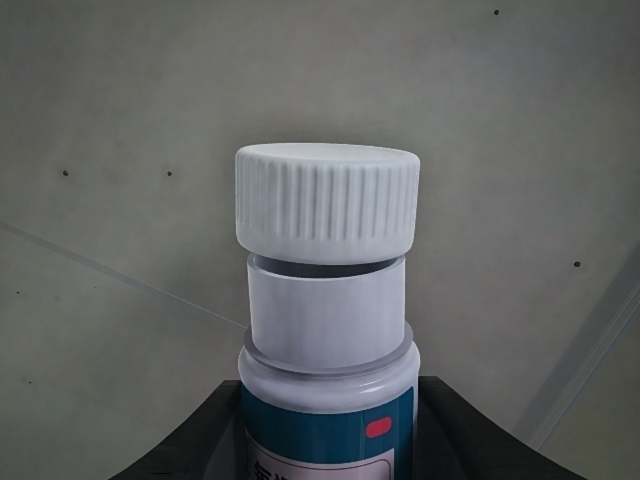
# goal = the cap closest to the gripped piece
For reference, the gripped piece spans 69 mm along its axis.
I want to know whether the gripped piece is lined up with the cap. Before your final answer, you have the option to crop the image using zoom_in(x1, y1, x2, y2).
zoom_in(130, 90, 520, 480)
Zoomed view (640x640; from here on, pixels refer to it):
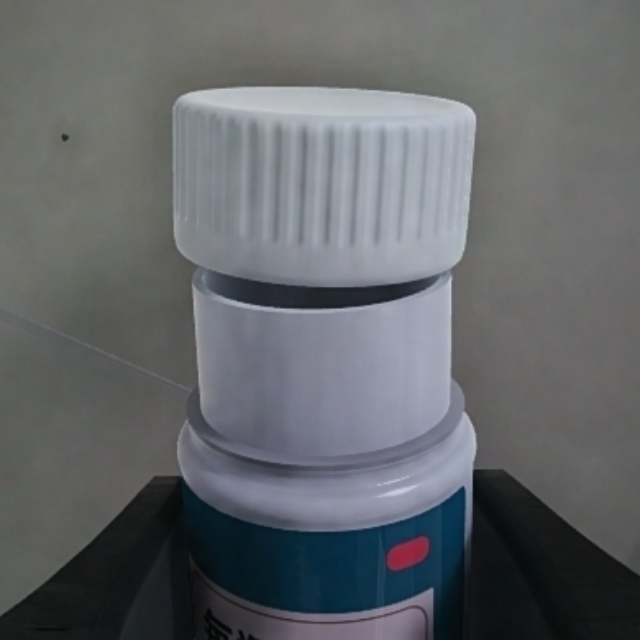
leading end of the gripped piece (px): (321, 270)
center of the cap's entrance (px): (319, 243)
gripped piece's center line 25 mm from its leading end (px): (326, 458)
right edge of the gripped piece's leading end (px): (450, 267)
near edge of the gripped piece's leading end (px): (319, 313)
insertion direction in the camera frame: [0.03, -0.96, -0.27]
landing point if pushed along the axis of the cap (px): (322, 254)
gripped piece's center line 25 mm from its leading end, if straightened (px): (314, 457)
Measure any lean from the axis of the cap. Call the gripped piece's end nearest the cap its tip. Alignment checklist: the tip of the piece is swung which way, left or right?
left
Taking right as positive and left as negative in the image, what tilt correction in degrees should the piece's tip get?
3.7°
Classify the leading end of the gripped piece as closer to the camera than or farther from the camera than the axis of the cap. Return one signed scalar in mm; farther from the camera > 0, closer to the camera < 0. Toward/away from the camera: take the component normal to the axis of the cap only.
-5
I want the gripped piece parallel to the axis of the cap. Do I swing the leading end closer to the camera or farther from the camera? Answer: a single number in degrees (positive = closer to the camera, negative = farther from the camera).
0.6
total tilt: 3.8°
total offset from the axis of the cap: 5 mm
